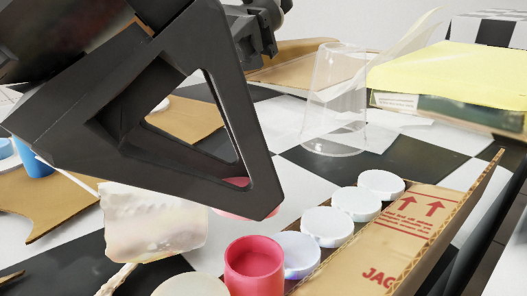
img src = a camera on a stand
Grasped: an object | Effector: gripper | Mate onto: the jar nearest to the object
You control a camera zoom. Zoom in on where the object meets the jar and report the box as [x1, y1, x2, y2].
[170, 116, 350, 296]
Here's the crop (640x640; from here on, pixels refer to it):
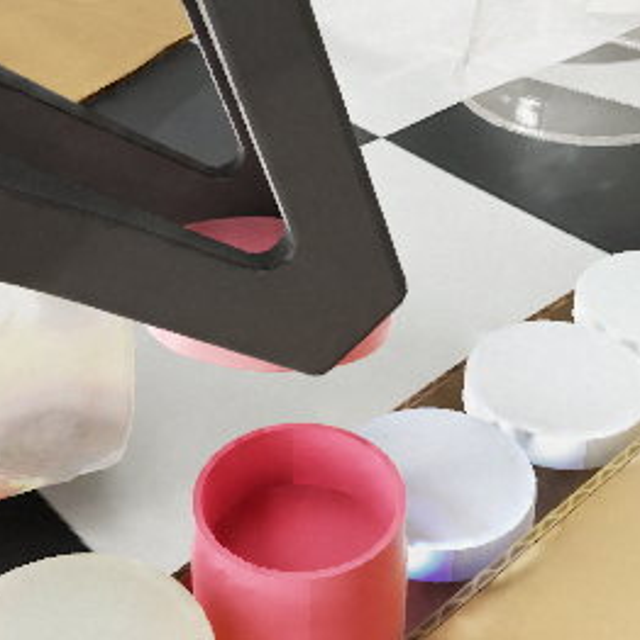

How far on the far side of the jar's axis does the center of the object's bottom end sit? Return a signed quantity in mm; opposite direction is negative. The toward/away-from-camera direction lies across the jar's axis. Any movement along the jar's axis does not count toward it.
16.1

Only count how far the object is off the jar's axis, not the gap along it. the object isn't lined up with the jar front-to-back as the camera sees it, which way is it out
back, away from the camera

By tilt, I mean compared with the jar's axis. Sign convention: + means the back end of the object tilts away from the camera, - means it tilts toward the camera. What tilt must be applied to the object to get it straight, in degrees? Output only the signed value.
-15

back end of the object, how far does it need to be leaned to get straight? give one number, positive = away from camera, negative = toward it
-15°

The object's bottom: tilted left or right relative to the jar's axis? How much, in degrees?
left, 4°
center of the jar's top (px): [299, 494]
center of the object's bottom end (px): [268, 321]
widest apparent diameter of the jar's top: 212 px
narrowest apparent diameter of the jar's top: 155 px
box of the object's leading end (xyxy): [144, 278, 390, 372]
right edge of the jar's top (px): [406, 492]
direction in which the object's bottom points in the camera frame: [-0.07, 0.98, 0.21]
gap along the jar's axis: 13.1 mm
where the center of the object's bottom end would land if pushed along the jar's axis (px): [269, 403]
